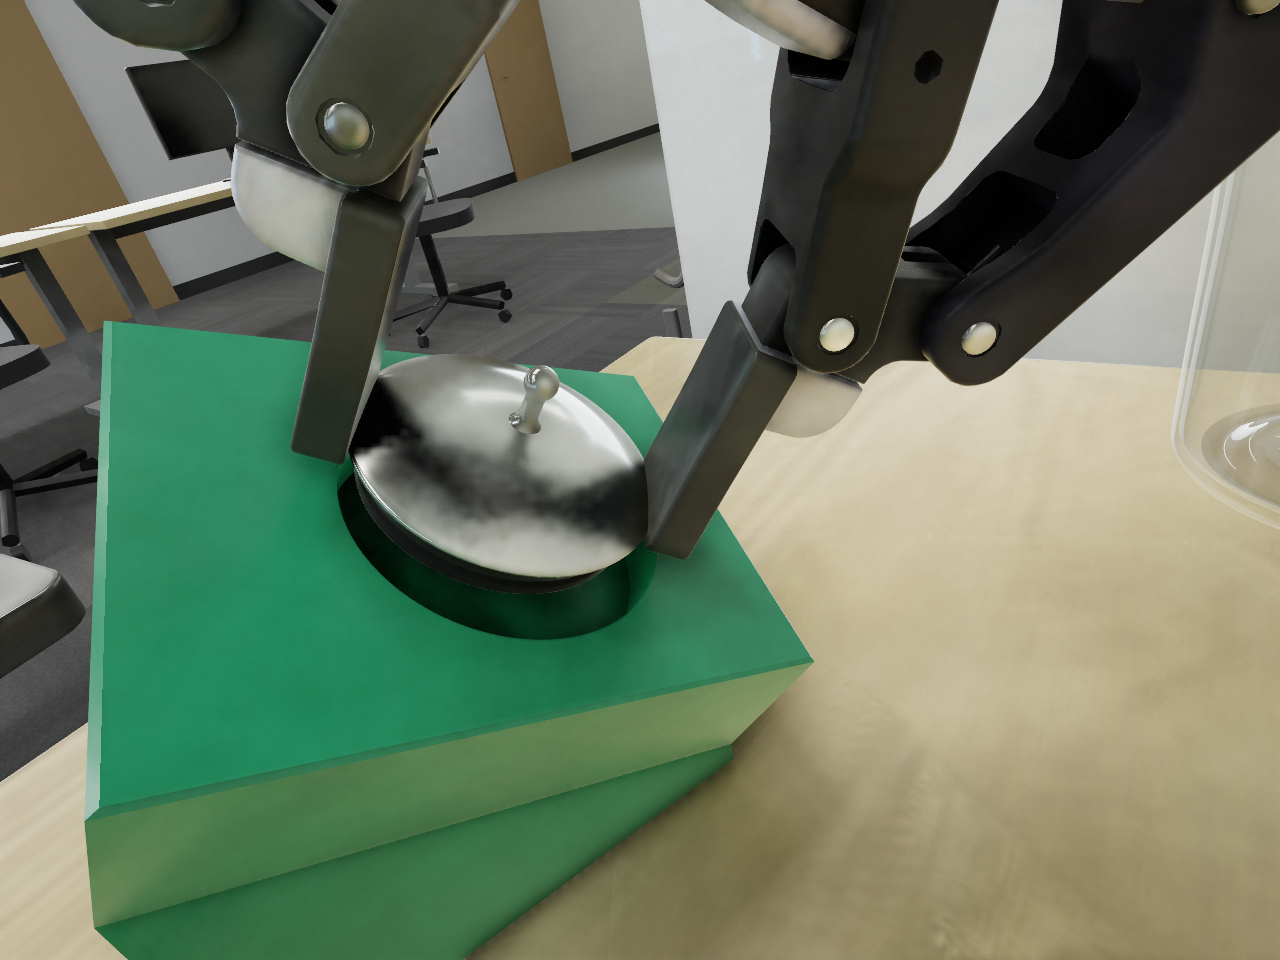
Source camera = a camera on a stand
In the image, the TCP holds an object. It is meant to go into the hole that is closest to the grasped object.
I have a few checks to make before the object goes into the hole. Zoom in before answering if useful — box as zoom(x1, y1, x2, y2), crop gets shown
zoom(210, 250, 760, 800)
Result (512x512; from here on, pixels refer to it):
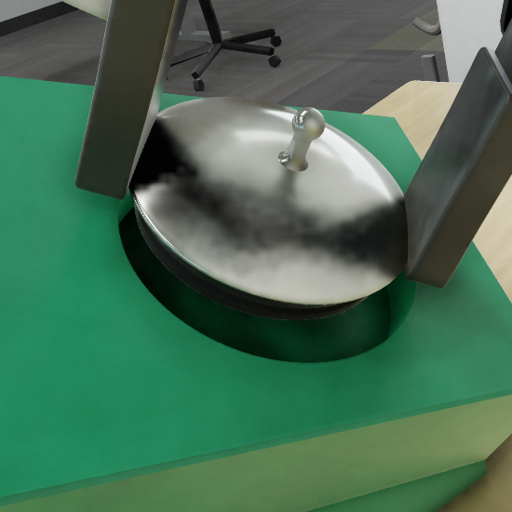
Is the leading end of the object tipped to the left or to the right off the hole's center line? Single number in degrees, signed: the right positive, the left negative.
1
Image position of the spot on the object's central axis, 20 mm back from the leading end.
(305, 132)
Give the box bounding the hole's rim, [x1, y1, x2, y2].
[119, 136, 416, 361]
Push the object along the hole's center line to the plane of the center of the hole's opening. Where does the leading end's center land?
(268, 220)
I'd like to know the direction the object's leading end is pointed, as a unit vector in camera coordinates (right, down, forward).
[-0.41, 0.70, 0.58]
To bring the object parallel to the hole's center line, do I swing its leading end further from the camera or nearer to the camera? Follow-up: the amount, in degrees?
0°
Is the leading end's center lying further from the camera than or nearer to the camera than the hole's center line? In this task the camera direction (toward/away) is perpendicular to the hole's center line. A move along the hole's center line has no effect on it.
further
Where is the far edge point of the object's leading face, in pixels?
(299, 152)
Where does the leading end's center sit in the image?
(269, 218)
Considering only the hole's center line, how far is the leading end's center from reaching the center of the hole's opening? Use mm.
0.6 mm
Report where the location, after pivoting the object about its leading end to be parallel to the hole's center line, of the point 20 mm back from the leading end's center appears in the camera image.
(306, 133)
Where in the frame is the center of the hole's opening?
(280, 233)
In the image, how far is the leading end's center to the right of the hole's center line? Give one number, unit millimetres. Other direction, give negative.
-2.9
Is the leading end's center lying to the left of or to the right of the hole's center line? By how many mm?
left, 2.9 mm
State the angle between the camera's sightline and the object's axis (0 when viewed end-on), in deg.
49°
